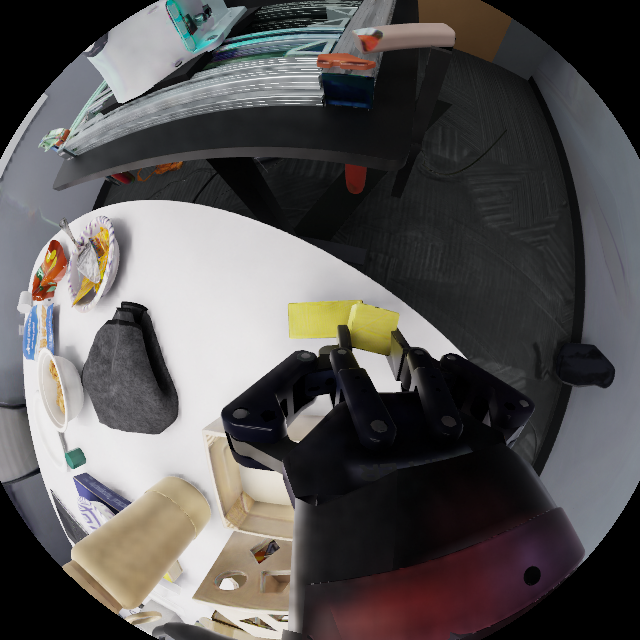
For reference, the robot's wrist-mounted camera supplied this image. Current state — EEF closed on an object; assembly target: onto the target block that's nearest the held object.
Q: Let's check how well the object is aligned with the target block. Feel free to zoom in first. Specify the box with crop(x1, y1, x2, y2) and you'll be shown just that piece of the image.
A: crop(190, 210, 430, 450)
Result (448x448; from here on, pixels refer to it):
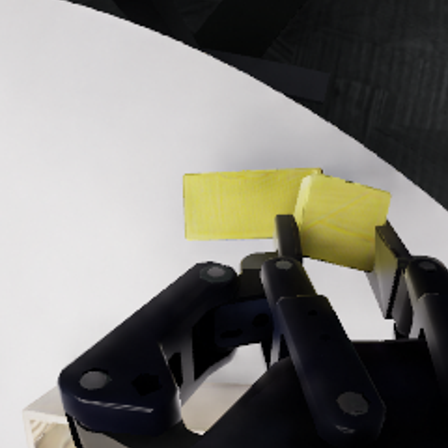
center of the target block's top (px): (253, 204)
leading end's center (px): (329, 221)
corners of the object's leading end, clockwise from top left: (302, 176), (372, 195), (355, 265), (284, 247)
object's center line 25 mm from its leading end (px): (342, 223)
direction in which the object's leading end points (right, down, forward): [0.01, 0.01, 1.00]
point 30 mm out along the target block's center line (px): (245, 201)

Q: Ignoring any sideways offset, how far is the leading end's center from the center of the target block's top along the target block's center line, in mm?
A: Can't tell exactly from nearly end-on: probably 0 to 20 mm. A look from the side would settle it.
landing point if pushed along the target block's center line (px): (329, 221)
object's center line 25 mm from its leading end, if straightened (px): (335, 221)
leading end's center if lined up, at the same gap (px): (252, 204)

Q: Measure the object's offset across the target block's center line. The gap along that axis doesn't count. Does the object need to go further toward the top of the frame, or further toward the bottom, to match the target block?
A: Further toward the top

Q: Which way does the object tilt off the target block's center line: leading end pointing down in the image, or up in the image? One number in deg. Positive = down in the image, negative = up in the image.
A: -1

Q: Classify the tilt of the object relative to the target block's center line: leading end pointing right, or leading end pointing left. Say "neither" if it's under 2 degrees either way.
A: left

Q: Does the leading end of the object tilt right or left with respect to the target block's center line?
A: left

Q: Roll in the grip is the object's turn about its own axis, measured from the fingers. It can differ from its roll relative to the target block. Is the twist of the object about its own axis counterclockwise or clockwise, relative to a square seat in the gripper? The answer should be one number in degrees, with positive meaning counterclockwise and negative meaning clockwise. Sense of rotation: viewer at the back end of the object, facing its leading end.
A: -12

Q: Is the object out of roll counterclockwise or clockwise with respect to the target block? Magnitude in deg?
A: clockwise, 16 degrees

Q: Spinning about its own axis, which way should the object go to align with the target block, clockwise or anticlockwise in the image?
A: It should go anticlockwise.

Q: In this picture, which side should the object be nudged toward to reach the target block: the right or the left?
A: It should be nudged toward the left.

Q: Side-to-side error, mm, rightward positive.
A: 31.5 mm
